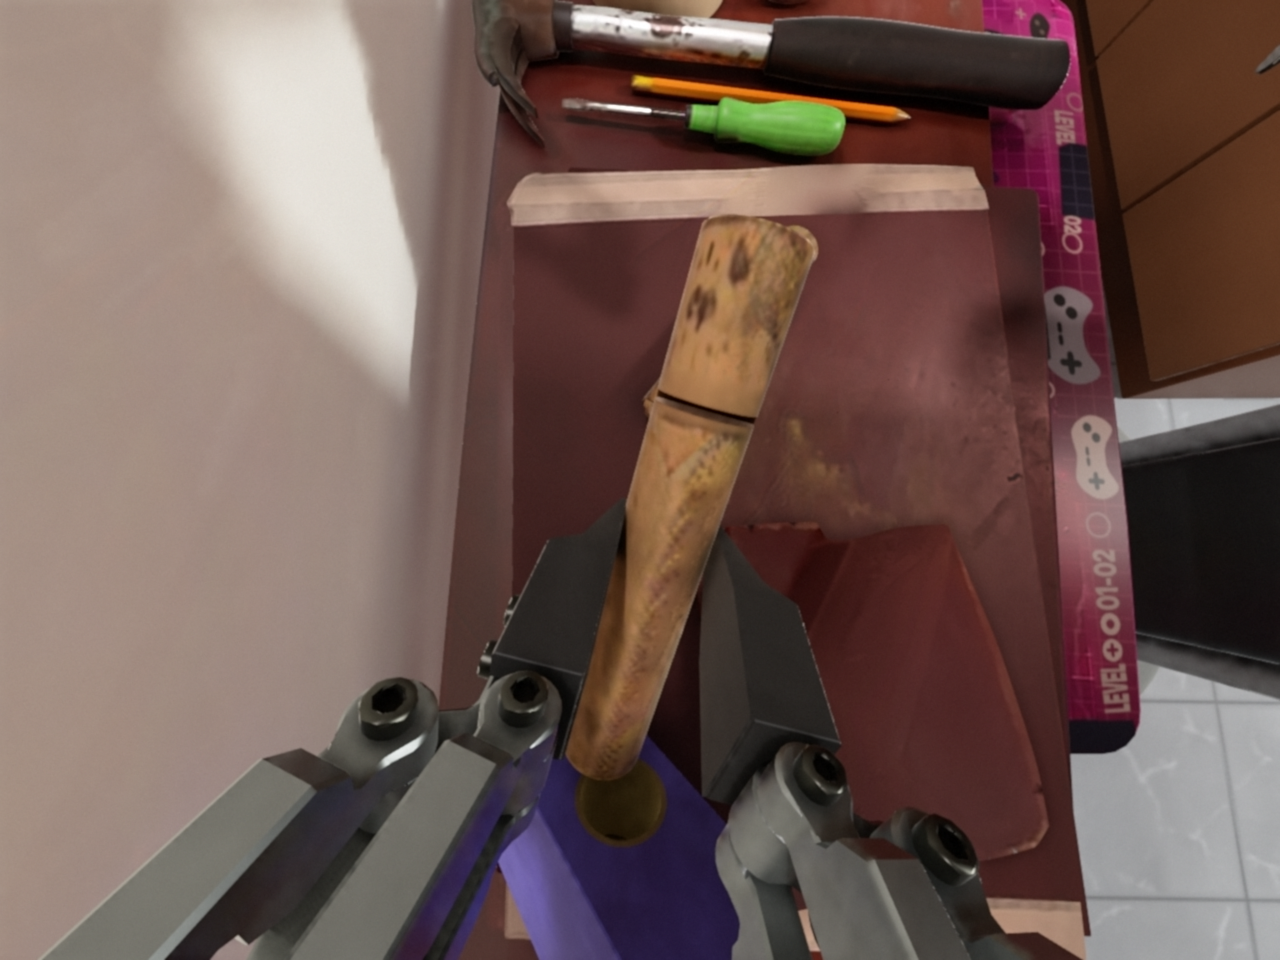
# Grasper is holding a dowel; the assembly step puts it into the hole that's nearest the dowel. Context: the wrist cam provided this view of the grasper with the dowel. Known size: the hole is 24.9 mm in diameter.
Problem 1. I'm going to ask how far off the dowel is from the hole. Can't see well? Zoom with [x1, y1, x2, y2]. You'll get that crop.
[350, 470, 840, 960]
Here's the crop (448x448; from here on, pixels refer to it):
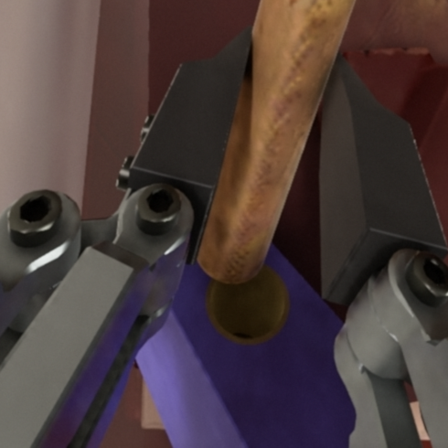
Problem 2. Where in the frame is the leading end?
(229, 250)
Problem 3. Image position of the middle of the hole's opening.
(247, 297)
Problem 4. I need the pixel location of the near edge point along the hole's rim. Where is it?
(244, 338)
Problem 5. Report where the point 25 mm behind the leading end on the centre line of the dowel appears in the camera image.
(247, 191)
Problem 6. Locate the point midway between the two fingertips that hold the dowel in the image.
(290, 42)
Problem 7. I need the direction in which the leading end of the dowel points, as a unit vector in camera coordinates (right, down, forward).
[-0.26, 0.92, 0.30]
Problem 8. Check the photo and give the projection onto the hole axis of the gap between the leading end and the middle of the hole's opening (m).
0.0180
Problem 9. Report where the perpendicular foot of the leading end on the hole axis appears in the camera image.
(253, 257)
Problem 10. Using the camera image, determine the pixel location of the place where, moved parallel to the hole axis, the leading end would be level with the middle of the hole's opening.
(225, 290)
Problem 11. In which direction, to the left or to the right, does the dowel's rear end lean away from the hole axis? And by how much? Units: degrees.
8.4 degrees right
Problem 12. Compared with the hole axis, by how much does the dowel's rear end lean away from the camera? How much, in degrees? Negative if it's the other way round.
-0.8
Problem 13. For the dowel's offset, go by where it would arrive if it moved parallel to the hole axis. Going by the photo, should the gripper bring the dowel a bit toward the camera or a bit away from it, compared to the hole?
A bit toward the camera, 1.4 mm.
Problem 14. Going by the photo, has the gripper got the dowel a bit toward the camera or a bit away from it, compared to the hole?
A bit away from the camera, 1.4 mm.
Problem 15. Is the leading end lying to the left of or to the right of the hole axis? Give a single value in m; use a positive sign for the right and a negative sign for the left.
-0.0080
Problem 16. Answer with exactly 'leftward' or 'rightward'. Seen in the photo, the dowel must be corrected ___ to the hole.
rightward
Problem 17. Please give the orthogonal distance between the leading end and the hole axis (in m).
0.0081
